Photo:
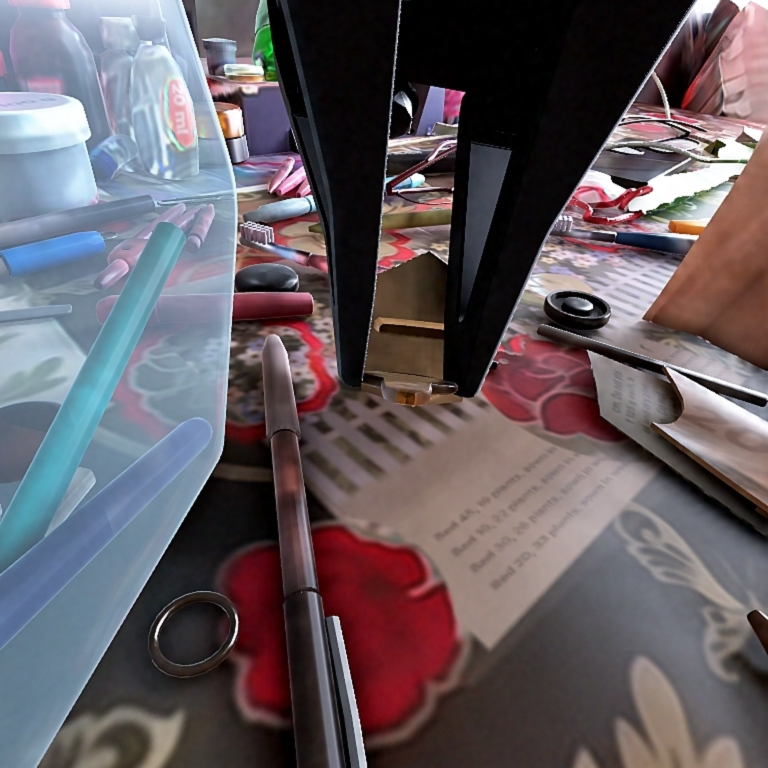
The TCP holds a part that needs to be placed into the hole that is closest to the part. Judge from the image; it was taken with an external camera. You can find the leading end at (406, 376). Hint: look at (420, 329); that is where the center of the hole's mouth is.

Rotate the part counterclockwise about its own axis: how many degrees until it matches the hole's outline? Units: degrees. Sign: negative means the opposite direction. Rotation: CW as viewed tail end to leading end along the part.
1
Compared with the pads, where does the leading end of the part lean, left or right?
right
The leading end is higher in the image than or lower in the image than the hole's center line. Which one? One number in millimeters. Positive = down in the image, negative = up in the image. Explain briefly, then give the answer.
Leading end at (406, 376), hole at (420, 329)
Gap along the axis ≈ 0.5 mm
Pushed straight in, it lands at (406, 376)
Its miss has a component of 47.0 px down in the image
Scale that way ≈ 4.19 px/mm
Offset = 47.0 / 4.19 = 11.2 mm
So: 11.2
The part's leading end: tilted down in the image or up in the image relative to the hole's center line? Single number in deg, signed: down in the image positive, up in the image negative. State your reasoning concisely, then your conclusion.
Leading end at (406, 376)
50 mm back along its center line: (406, 394)
If it were straight, that would be at (404, 386)
The difference has a component of 7.9 px down in the image
At about 6.91 px/mm, that's 7.9 / 6.91 = 1.1 mm
Its tail end leans asin(1.1 / 50) = 1° that way, so its leading end points up in the image
So: -1
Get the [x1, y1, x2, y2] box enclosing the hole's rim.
[373, 317, 468, 340]
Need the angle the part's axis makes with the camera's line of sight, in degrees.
3
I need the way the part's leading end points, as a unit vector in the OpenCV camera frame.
[0.04, -0.07, 1.00]
